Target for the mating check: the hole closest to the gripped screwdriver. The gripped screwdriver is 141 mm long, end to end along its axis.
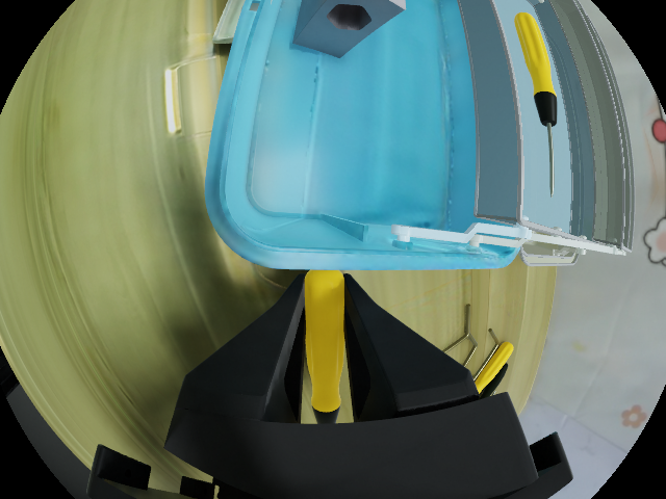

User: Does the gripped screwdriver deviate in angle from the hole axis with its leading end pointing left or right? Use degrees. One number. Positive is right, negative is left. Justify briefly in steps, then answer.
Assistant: Leading end at (324, 267)
50 mm back along its center line: (325, 364)
If it were straight, that would be at (317, 365)
The difference has a component of 7.7 px right
At about 2.03 px/mm, that's 7.7 / 2.03 = 3.8 mm
Its tail end leans asin(3.8 / 50) = 4° that way, so its leading end points left
So: -4
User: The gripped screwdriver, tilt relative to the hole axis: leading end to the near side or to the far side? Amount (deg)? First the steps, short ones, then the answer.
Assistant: If it were straight, the gripped screwdriver would be seen about 102° from end-on
It's seen about 103° from end-on
Its tail end leans 103 - 102 = 1° to the far side, so its leading end points to the near side
So: near side, 1 degree
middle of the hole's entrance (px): (349, 17)
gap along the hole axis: 129.4 mm
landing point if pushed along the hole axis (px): (345, 16)
